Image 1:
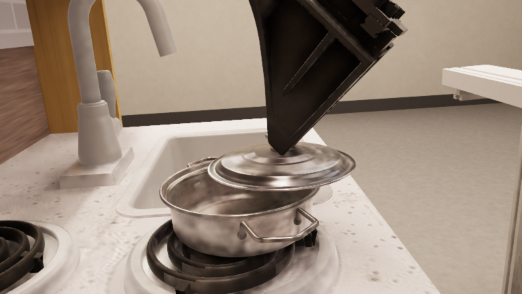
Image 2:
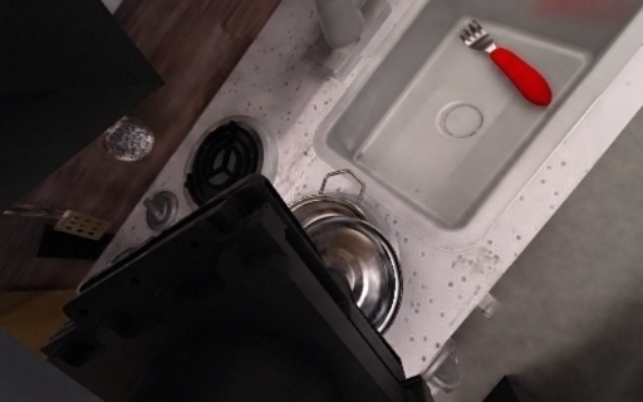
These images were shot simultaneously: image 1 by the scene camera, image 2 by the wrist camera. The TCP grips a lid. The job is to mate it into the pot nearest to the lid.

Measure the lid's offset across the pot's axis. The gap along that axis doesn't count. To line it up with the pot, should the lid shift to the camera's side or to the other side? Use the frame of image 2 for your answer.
the other side
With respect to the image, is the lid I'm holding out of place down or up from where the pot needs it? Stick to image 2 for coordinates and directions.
down
